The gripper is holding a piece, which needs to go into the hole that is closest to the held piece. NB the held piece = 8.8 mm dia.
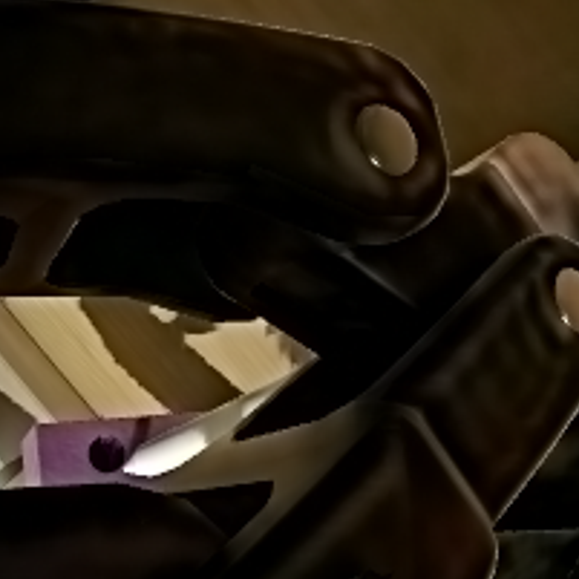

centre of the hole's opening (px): (107, 454)
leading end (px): (125, 469)
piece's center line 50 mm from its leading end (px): (208, 434)
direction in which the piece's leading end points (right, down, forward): [-0.47, 0.28, 0.84]
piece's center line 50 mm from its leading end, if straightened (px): (175, 447)
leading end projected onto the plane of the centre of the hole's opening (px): (123, 470)
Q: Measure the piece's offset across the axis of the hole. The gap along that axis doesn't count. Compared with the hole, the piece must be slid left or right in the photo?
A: Left
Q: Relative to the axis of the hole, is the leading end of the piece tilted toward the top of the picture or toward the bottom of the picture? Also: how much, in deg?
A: down, 4°
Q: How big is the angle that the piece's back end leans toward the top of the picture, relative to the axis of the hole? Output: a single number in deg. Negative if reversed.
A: 4
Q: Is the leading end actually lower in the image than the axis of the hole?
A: yes
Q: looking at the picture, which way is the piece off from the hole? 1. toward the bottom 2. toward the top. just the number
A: 1
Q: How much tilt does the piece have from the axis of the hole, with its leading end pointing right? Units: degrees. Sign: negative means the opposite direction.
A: -9
